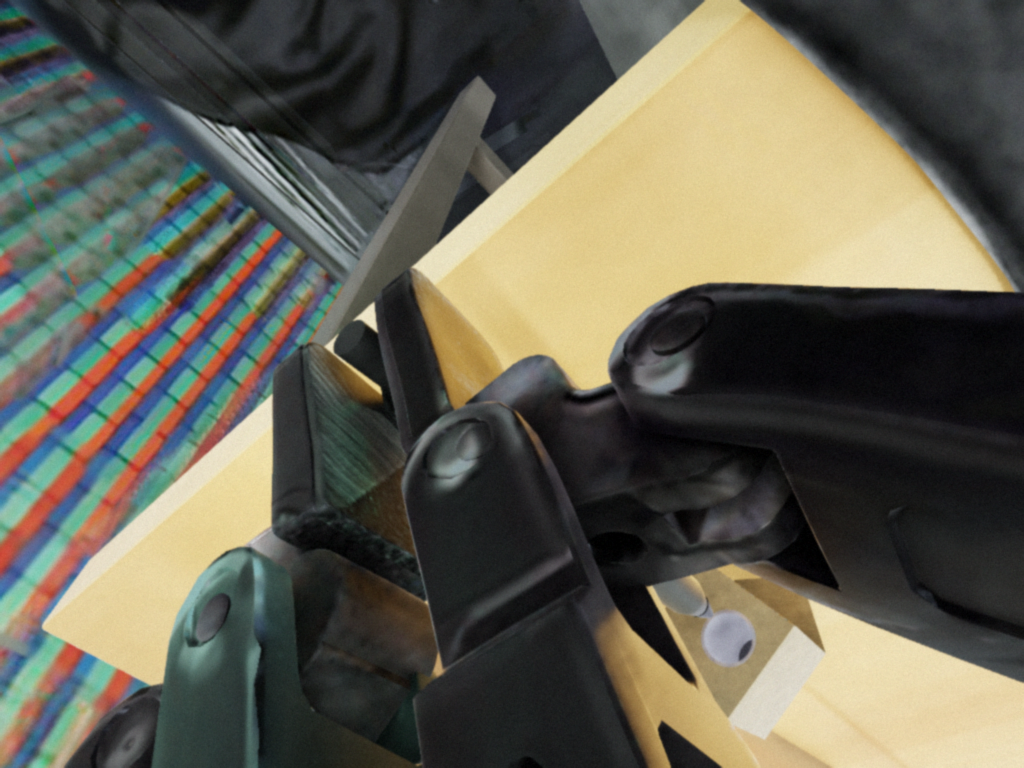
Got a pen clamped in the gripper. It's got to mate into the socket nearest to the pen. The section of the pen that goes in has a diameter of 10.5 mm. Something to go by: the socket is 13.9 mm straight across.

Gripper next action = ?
Shift the pen 4.2 mm toward the bottom of the picture. Then push it straight in.
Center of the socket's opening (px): (727, 637)
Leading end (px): (709, 614)
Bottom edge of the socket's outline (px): (732, 663)
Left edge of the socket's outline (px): (704, 641)
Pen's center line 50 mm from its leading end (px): (630, 553)
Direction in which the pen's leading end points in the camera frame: [0.56, 0.50, 0.66]
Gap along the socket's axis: 9.9 mm
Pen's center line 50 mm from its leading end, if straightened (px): (630, 556)
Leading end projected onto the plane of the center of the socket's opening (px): (721, 623)
